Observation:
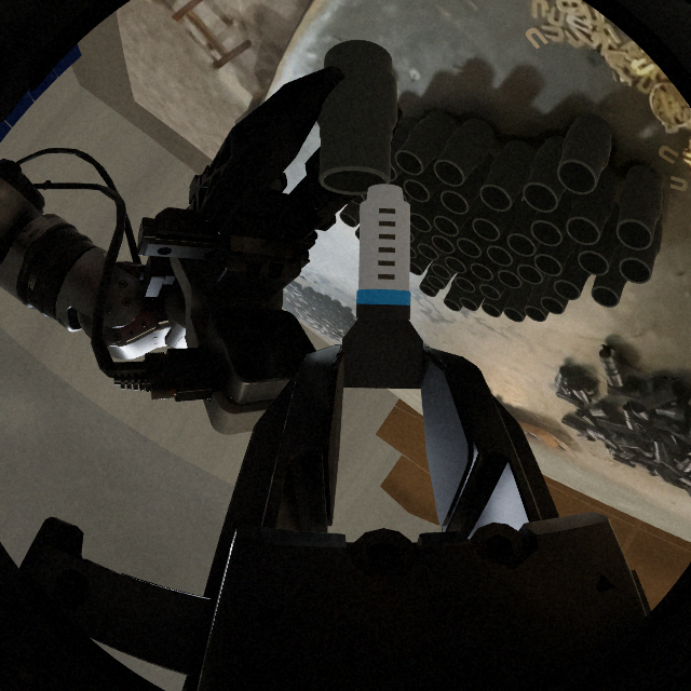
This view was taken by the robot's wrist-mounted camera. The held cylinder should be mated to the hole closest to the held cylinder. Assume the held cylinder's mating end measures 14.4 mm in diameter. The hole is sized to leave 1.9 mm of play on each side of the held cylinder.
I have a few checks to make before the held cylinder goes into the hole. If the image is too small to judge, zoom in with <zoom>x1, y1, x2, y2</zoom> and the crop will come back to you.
<zoom>280, 130, 530, 380</zoom>
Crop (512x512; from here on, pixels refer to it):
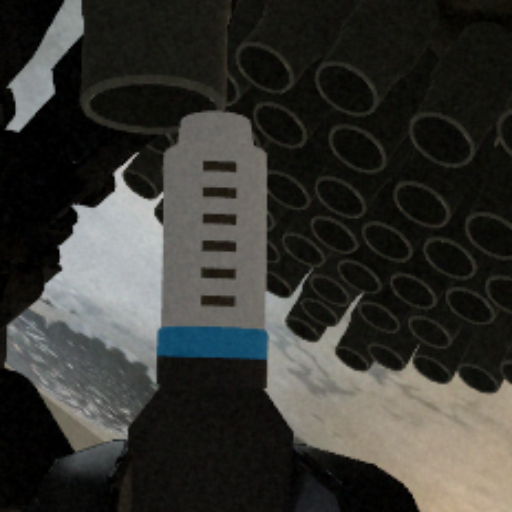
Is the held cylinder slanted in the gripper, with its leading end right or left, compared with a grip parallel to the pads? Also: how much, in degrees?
0.0°
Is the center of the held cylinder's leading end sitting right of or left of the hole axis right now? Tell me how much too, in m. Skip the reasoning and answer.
0.0091 m right
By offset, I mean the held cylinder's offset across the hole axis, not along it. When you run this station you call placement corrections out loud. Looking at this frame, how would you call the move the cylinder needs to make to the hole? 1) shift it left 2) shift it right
1
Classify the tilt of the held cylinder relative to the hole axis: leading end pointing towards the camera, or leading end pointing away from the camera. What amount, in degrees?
3.7° towards
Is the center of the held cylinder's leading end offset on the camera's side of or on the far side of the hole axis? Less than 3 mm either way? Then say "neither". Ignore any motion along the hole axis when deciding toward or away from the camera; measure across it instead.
neither
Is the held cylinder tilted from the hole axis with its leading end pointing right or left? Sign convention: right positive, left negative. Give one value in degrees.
-0.5
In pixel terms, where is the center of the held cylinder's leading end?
[215, 122]
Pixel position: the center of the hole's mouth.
[152, 109]
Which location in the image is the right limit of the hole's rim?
[217, 111]
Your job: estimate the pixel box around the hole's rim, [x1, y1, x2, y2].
[88, 83, 216, 132]
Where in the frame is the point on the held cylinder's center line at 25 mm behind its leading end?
[214, 293]
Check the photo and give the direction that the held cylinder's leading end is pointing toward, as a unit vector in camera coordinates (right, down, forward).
[0.02, -0.99, -0.12]
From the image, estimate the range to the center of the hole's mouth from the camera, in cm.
10.7 cm
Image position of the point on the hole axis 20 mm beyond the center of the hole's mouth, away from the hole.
[148, 241]
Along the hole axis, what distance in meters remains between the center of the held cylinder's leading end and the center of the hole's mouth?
0.0018 m
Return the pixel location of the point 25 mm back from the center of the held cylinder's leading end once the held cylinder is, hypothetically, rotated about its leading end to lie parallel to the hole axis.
[212, 291]
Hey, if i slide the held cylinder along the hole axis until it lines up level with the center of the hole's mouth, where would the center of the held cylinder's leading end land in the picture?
[215, 111]
